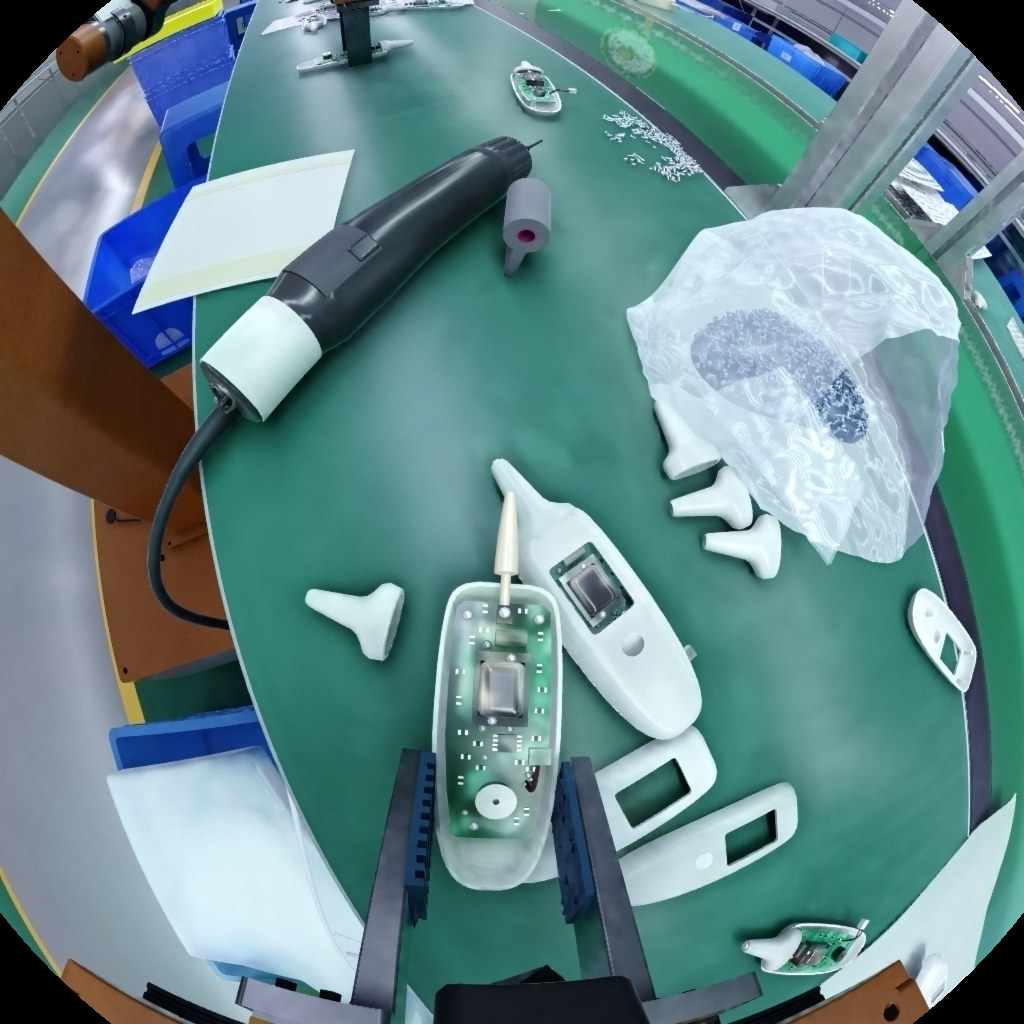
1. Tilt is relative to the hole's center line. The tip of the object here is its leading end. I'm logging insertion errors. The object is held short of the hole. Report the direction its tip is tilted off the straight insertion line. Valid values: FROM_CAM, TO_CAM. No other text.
FROM_CAM
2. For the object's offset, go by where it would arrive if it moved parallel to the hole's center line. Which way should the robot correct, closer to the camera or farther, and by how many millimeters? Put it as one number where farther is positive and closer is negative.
+3.6 mm
